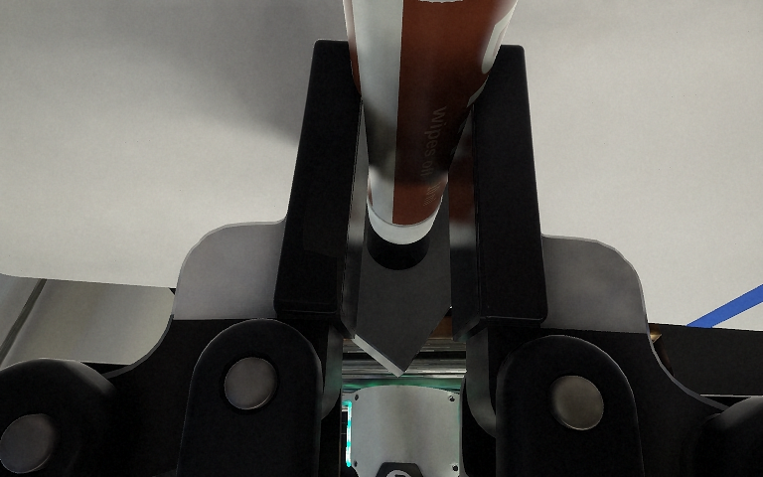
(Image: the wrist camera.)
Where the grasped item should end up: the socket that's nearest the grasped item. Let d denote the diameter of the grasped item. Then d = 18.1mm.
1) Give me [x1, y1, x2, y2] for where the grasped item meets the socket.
[270, 0, 580, 310]
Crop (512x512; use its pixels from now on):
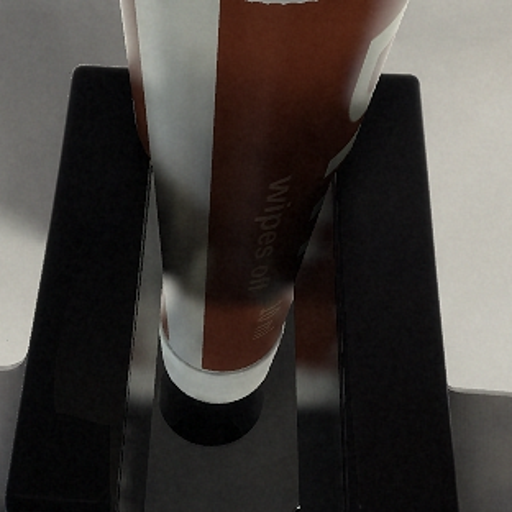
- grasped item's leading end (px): (217, 351)
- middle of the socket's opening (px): (210, 395)
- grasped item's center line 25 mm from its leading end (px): (224, 293)
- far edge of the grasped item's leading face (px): (222, 300)
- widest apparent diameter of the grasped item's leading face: 109 px
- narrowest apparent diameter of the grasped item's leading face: 103 px
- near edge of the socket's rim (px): (205, 445)
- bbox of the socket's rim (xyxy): [158, 346, 263, 446]
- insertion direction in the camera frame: [0.00, 0.34, 0.94]
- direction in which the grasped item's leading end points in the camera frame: [0.01, 0.24, 0.97]
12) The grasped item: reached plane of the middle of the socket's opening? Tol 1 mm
no
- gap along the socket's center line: 11.7 mm
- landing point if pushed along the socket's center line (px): (214, 376)
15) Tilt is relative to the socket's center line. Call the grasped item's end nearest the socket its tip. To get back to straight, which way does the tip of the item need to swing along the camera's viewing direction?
Toward the camera
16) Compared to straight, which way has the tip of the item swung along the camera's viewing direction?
Away from the camera
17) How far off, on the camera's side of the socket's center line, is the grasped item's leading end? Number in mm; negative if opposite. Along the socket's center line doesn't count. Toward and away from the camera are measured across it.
-3.6
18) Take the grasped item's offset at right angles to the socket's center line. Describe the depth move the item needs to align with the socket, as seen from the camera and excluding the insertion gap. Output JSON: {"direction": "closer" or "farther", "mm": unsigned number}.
{"direction": "closer", "mm": 3.6}
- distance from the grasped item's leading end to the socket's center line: 3.6 mm
